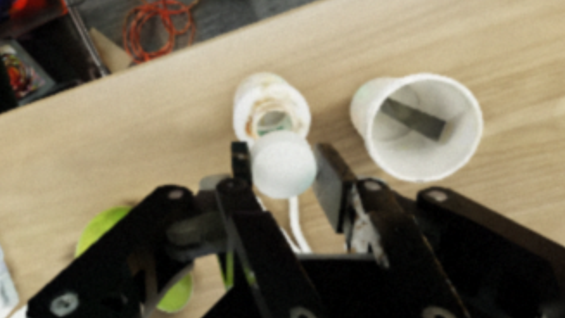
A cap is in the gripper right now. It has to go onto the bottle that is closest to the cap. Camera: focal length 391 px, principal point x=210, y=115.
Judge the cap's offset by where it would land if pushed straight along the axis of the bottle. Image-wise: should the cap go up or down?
Up
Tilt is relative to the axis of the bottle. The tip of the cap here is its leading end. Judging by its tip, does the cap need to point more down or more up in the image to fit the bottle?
down
